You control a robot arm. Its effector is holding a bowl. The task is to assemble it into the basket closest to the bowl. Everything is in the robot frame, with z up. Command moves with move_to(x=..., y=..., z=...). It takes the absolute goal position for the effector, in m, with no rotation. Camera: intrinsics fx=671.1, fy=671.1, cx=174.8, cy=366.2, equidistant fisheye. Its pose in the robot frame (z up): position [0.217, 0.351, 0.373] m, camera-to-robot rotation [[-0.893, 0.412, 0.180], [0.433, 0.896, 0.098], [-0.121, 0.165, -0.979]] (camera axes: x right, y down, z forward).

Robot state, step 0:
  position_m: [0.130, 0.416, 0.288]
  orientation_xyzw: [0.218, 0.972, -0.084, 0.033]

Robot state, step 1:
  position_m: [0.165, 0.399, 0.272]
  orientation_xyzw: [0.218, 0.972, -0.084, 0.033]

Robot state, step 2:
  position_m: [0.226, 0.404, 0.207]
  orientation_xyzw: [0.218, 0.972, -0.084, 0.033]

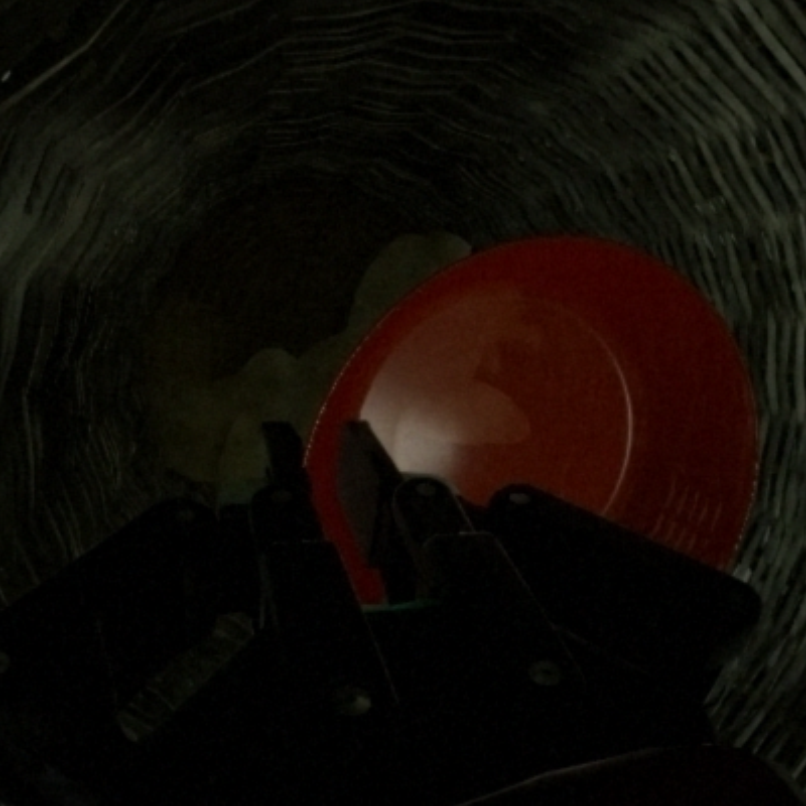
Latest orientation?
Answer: [0.218, 0.972, -0.084, 0.033]

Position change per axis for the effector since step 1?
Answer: [0.061, 0.005, -0.065]

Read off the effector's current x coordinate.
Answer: 0.226 m

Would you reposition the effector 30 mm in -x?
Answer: move_to(x=0.196, y=0.404, z=0.207)
